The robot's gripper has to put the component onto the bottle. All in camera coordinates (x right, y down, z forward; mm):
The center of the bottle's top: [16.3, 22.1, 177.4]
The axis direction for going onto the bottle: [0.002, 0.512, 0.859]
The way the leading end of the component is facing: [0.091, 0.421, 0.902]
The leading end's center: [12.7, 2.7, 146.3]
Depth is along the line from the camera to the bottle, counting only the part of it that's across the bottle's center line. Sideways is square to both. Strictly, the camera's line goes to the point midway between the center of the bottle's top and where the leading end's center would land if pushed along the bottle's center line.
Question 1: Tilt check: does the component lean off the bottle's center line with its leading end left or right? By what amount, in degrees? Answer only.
4 degrees right
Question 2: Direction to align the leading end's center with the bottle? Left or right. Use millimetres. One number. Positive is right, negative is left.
4
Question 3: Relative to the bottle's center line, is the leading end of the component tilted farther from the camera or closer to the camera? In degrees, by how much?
7 degrees farther
